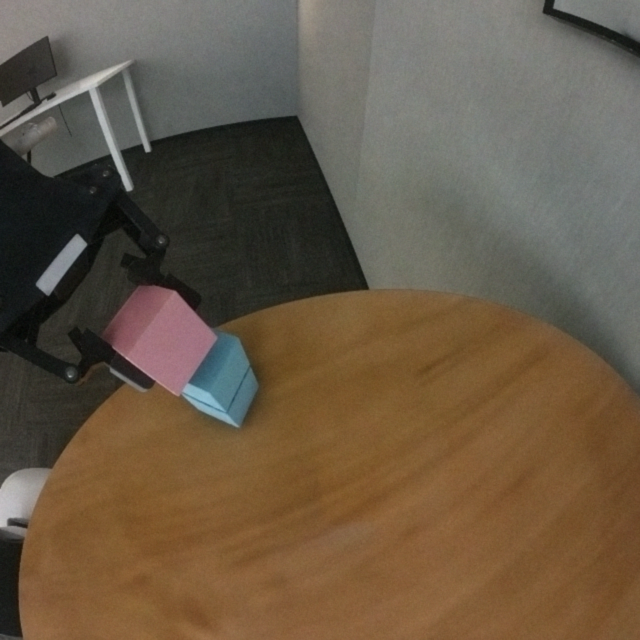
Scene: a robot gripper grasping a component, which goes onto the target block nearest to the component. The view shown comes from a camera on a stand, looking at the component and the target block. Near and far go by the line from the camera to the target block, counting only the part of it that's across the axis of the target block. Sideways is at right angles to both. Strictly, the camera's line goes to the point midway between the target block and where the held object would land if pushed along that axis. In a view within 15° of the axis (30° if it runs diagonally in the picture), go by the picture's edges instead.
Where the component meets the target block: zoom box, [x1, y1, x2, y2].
[70, 280, 260, 470]
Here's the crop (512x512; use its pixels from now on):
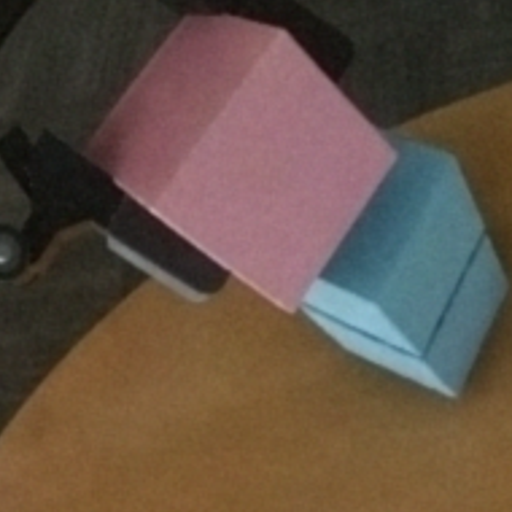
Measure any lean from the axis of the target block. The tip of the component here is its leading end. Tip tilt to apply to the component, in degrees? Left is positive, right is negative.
+9°
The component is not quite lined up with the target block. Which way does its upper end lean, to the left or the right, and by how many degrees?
To the left, 9°
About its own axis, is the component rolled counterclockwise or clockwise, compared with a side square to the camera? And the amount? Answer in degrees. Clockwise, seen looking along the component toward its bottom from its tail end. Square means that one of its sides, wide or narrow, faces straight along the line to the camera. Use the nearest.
8 degrees counterclockwise
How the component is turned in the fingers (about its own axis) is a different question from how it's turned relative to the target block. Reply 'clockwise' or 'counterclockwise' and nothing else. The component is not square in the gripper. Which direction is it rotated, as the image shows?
clockwise
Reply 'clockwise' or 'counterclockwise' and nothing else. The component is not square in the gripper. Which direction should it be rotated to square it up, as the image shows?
counterclockwise
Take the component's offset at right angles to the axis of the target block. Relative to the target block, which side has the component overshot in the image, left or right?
Left
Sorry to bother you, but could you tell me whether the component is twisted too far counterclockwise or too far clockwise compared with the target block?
Clockwise
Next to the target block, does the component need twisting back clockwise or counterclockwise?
counterclockwise
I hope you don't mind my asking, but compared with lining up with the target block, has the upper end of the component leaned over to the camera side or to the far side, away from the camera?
Far side
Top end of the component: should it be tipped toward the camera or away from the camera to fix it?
toward
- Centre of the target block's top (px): (342, 196)
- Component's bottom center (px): (295, 206)
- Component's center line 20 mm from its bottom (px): (216, 135)
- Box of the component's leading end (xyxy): [204, 114, 401, 316]
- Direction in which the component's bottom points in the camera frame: [0.31, 0.59, 0.74]
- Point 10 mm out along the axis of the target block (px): (323, 168)
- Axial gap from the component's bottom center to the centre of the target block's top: 7.2 mm
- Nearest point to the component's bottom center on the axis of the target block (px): (328, 176)
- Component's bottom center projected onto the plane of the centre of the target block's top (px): (310, 224)
